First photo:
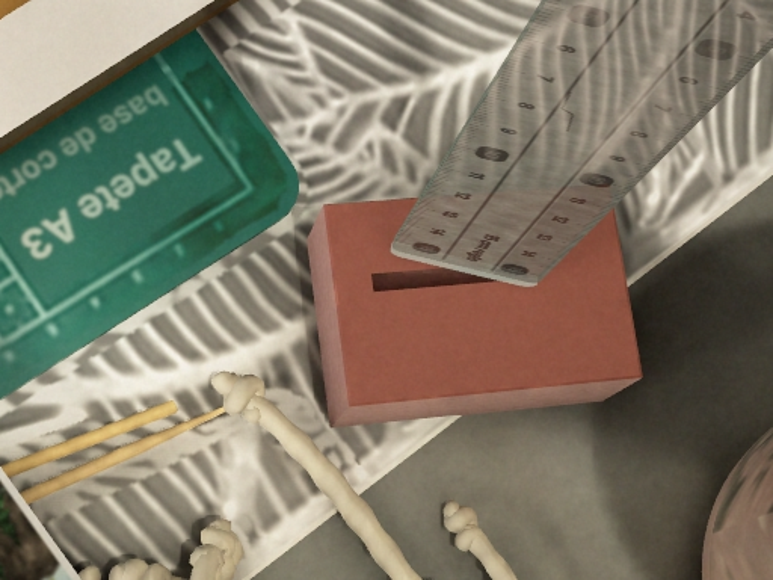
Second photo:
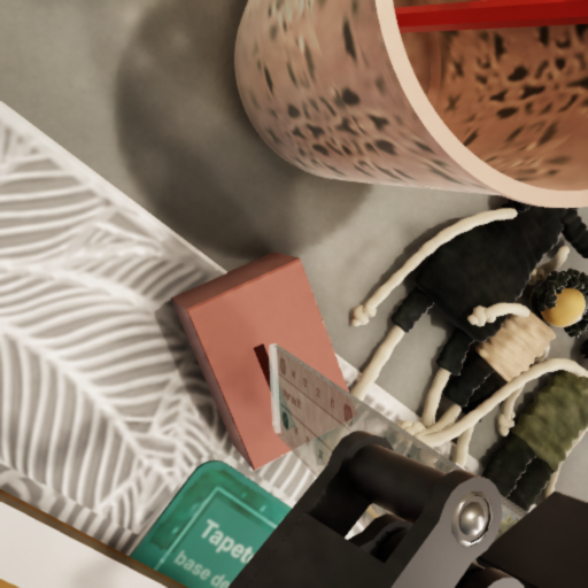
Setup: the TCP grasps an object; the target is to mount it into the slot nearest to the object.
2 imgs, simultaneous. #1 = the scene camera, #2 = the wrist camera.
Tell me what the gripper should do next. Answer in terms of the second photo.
Twist the object 19 degrees anticlockwise, as seen from its rear end. Move the object 0.16 cm to the right and 0.13 cm toward the bottom of the picture. Then push it straight in.
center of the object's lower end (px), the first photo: (461, 267)
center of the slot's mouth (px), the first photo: (450, 276)
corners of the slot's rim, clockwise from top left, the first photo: (371, 273), (525, 261), (527, 278), (373, 291)
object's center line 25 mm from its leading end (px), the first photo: (492, 227)
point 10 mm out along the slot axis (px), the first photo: (461, 263)
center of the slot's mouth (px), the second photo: (275, 388)
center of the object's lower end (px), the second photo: (273, 386)
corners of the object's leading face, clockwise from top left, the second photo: (268, 343), (273, 343), (277, 428), (272, 429)
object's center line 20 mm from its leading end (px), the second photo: (293, 404)
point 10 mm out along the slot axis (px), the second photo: (285, 396)
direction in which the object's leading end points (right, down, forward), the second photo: [-0.33, -0.14, 0.93]
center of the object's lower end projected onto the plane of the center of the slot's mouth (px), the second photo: (270, 384)
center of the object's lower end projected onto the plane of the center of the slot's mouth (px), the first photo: (458, 270)
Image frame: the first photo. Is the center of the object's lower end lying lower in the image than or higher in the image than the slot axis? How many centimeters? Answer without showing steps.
0.12 cm higher
